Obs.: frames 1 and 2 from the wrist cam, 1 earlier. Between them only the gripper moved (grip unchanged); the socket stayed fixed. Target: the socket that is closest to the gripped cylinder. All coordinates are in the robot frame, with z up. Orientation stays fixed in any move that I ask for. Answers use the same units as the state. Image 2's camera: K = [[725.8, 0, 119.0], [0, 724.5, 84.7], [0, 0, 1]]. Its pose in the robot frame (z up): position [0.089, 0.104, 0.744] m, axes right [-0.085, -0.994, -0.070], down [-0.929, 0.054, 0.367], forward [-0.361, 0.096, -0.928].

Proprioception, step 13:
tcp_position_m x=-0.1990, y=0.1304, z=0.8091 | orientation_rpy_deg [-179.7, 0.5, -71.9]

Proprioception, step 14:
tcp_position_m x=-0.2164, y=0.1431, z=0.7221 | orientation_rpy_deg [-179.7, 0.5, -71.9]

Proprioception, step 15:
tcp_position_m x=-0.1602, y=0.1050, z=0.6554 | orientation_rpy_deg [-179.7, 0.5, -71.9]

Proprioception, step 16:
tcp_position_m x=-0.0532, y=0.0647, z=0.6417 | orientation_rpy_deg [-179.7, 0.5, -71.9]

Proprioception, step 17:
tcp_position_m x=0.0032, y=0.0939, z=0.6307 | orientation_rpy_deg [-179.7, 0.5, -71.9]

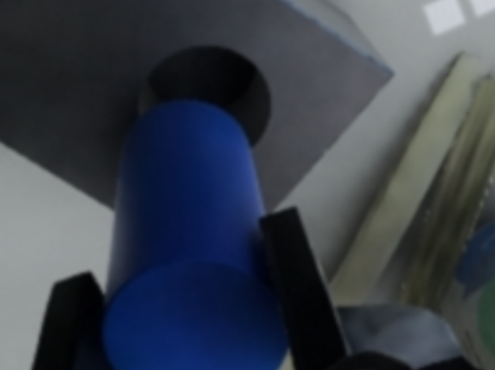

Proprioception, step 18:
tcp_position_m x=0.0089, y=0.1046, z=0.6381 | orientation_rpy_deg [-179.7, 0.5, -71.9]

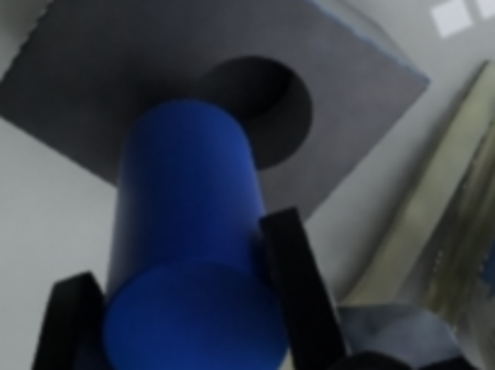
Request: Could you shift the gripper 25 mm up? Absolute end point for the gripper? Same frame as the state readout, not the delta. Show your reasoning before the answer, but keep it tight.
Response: Now at x=0.0089, y=0.1046, z=0.6381
Move by x=0.0000, y=0.0000, z=0.0250
x: 0.0089 + 0.0000 = 0.0089
y: 0.1046 + 0.0000 = 0.1046
z: 0.6381 + 0.0250 = 0.6631
So: x=0.0089, y=0.1046, z=0.6631
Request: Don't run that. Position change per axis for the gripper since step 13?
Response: x=0.2079, y=-0.0258, z=-0.1710
